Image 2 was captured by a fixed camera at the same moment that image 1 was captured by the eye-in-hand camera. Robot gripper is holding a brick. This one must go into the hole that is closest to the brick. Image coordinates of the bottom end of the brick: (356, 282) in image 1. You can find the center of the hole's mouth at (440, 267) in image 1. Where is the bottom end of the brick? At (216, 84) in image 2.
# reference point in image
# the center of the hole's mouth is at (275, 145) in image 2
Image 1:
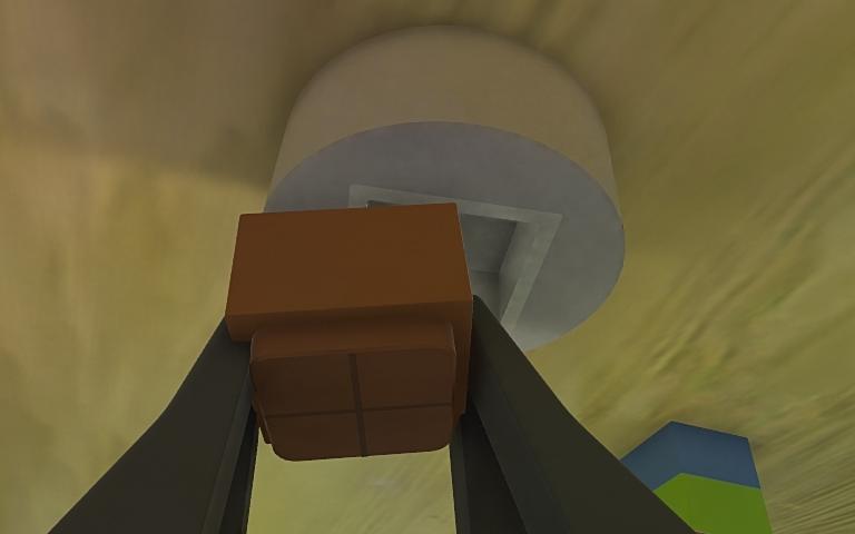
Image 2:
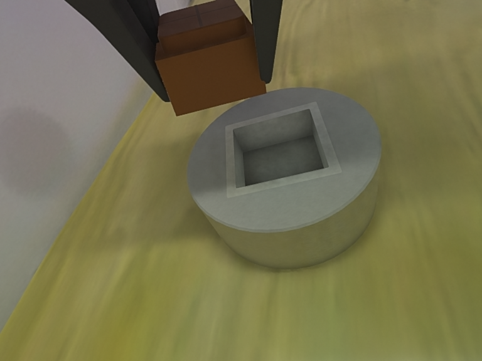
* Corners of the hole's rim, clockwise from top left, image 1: (367, 199), (540, 224), (500, 323), (354, 304)
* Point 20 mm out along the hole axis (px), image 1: (436, 350)
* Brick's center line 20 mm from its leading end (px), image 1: (358, 384)
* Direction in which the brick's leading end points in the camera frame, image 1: [-0.08, -0.72, 0.69]
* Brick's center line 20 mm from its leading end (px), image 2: (201, 28)
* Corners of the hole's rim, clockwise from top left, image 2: (232, 129), (309, 108), (329, 167), (235, 188)
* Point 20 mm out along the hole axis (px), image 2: (262, 103)
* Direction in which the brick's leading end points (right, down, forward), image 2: [0.18, 0.70, 0.69]
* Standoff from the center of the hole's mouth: 21 mm
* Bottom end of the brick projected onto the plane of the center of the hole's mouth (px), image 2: (233, 126)
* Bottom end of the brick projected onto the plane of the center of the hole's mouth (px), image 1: (369, 192)

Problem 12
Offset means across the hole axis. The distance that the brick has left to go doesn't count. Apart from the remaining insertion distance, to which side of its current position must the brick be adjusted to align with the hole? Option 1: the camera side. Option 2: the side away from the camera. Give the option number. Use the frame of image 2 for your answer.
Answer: 1

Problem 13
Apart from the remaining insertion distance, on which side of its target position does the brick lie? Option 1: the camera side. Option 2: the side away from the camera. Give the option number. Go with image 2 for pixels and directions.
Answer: 2

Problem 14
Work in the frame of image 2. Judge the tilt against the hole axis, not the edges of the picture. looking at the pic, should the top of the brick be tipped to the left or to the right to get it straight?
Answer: left

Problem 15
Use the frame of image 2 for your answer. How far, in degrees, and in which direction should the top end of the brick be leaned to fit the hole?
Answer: 7° to the left

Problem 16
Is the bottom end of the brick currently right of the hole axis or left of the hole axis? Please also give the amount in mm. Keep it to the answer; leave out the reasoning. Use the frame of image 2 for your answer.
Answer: Left, 13 mm

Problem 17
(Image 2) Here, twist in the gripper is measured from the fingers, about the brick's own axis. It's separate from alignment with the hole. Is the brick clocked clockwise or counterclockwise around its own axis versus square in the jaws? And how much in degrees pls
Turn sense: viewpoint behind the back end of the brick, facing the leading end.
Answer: Counterclockwise, 9 degrees

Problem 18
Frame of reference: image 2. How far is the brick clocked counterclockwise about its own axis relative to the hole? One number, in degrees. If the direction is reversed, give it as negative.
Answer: 9

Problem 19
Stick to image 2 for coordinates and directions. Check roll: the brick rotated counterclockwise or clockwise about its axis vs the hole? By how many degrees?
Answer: Counterclockwise, 9 degrees

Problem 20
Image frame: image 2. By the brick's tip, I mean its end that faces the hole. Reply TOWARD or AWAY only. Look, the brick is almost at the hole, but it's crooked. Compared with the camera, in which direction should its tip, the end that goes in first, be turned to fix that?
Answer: AWAY
